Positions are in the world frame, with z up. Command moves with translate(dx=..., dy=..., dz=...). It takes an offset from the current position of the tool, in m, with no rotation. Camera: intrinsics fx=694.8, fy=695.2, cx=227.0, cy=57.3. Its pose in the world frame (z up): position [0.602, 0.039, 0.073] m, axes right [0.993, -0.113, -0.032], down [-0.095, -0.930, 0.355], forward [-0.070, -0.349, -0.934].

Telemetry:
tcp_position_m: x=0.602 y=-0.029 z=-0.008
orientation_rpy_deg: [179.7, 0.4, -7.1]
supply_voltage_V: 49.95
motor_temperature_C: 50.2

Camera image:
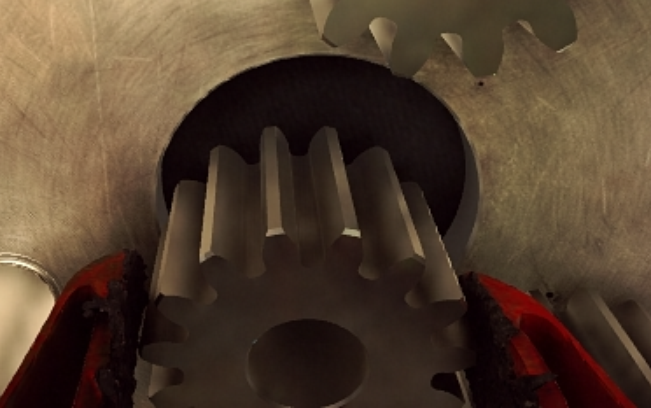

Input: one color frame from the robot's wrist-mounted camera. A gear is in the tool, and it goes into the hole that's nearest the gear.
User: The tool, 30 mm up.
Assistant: translate(dx=0.000, dy=0.000, dz=0.030)
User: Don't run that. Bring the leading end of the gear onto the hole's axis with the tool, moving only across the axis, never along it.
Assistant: translate(dx=0.004, dy=0.005, dz=0.000)
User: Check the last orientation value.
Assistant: [179.7, 0.4, -7.1]
